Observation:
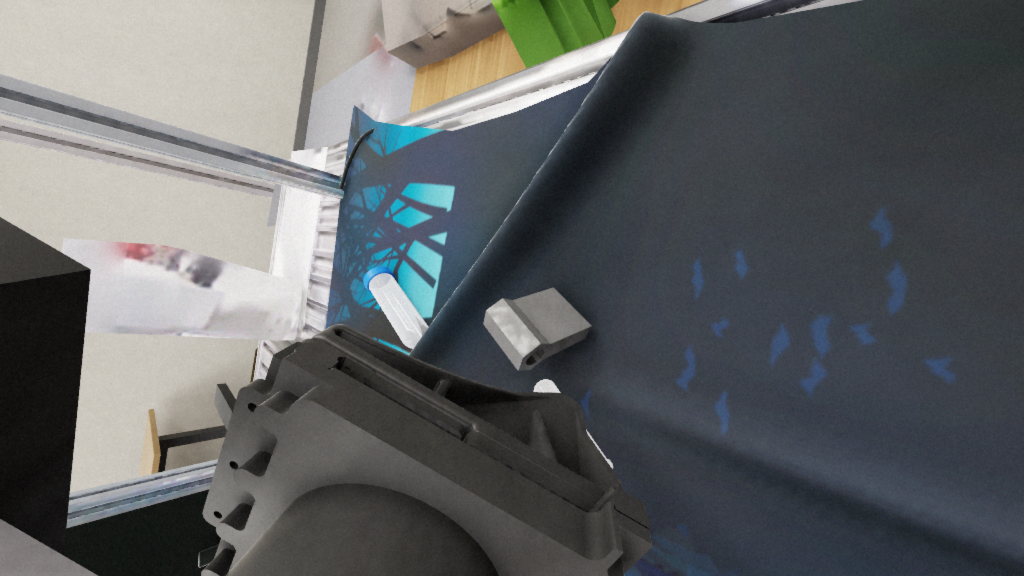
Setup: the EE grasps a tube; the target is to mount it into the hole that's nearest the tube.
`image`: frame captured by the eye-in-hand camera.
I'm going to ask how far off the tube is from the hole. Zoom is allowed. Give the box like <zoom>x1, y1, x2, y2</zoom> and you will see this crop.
<zoom>470, 330, 570, 430</zoom>
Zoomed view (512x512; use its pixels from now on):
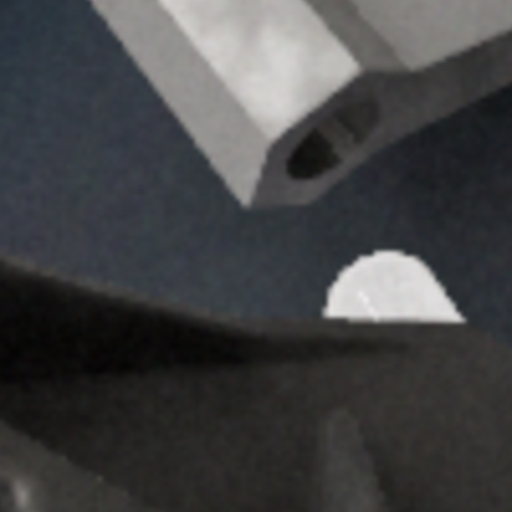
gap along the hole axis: 13.7 mm
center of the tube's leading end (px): (360, 273)
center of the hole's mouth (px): (334, 140)
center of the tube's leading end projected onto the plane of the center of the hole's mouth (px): (286, 177)
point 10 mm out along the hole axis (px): (388, 208)
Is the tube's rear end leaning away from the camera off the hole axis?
no
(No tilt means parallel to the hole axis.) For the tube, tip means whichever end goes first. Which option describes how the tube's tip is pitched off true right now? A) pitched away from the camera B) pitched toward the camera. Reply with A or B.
A
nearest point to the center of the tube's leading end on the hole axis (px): (409, 234)
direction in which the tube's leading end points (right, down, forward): [-0.42, -0.52, 0.75]
